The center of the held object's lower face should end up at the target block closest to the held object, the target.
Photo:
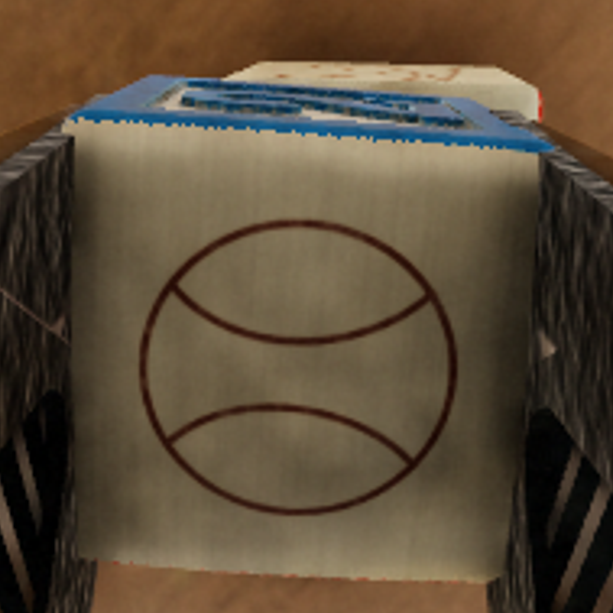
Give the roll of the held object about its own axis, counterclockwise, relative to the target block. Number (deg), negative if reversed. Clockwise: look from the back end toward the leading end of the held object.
-3
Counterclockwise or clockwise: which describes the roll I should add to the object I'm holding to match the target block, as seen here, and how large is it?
Counterclockwise, 3°.
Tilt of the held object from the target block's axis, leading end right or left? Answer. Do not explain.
left
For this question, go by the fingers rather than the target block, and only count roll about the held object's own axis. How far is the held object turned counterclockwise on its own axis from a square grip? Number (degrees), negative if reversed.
-2
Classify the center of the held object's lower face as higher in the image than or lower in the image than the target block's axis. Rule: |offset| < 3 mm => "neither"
neither
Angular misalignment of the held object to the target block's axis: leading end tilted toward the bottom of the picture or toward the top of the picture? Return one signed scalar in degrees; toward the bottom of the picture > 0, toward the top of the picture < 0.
0
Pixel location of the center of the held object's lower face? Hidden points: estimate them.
[298, 253]
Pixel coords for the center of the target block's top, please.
[373, 246]
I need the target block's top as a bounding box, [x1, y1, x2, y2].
[210, 78, 545, 402]
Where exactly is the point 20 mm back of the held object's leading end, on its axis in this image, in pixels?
[298, 323]
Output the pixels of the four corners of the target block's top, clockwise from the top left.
[210, 78], [545, 86], [526, 402], [213, 393]
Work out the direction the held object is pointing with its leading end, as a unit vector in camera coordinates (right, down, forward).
[-0.04, -0.17, 0.98]
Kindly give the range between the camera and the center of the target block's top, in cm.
9.3 cm
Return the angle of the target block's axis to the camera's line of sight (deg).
13°
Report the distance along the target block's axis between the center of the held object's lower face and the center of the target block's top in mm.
Hard to tell from nearly end-on: about 0 to 9 mm. A look from the side would settle it.
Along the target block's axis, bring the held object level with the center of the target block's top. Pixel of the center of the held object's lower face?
[301, 246]
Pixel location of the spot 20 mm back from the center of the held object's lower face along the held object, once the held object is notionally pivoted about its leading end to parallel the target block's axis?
[274, 321]
